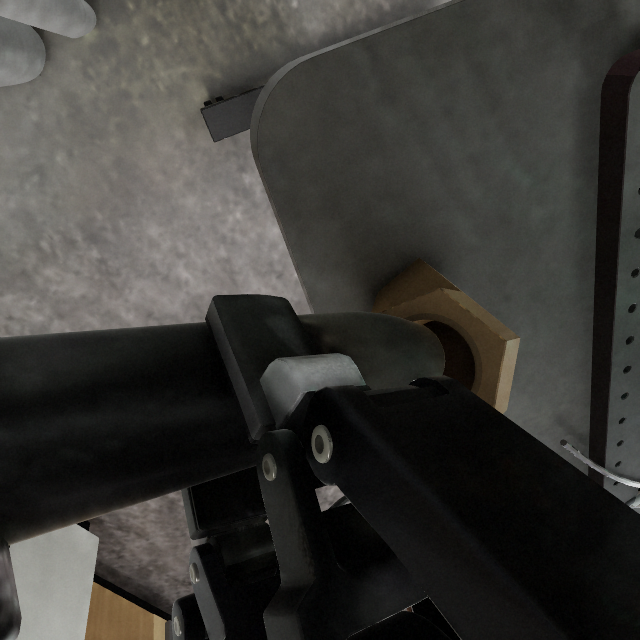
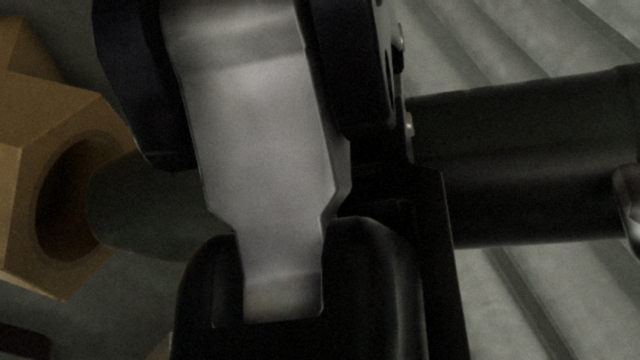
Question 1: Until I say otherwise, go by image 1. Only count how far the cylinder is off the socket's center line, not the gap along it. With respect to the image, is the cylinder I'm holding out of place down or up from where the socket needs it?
up

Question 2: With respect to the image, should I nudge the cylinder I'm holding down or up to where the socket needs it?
down

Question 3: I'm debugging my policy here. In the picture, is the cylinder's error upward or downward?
Upward

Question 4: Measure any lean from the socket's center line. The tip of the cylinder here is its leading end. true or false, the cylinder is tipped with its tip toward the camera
true

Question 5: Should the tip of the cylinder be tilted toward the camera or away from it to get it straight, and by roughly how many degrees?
Away from the camera, 20°
